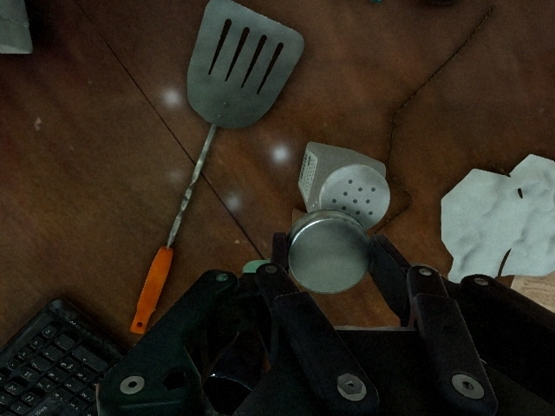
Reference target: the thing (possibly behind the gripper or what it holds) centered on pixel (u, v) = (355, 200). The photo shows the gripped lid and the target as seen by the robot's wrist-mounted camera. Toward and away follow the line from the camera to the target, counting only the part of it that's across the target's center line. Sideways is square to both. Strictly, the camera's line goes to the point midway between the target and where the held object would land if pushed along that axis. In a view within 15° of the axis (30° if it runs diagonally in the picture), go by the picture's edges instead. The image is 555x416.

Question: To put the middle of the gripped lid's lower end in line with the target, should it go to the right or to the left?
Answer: Right
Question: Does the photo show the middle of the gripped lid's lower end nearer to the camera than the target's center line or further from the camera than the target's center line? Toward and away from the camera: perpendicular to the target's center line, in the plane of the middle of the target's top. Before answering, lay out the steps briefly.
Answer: Leading end at [326, 247], target at [355, 200]
Gap along the axis ≈ 14.6 mm
Pushed straight on, it lands at [322, 237]
Its miss has a component of 16.0 px further from the camera
Scale that way ≈ 1.65 px/mm
Offset = 16.0 / 1.65 = 9.7 mm
Final answer: Further
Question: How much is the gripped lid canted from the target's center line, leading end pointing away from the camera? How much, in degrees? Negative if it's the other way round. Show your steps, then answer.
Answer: Leading end at [326, 247]
10 mm back along its center line: [329, 256]
If it were straight, that would be at [329, 256]
The difference has a component of 0.3 px further from the camera
At about 1.83 px/mm, that's 0.3 / 1.83 = 0.2 mm
Its rear end leans asin(0.2 / 10) = 1° that way, so its leading end points nearer to the camera
Final answer: -1
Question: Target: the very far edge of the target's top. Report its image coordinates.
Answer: [371, 228]
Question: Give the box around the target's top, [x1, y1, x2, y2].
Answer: [320, 165, 389, 233]
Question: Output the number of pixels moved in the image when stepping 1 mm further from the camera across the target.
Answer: 1.7
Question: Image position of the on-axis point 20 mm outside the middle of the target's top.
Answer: [365, 211]
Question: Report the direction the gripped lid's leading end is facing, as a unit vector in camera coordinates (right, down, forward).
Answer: [-0.01, -0.31, 0.95]
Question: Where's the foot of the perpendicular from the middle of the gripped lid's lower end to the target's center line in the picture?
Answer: [362, 207]
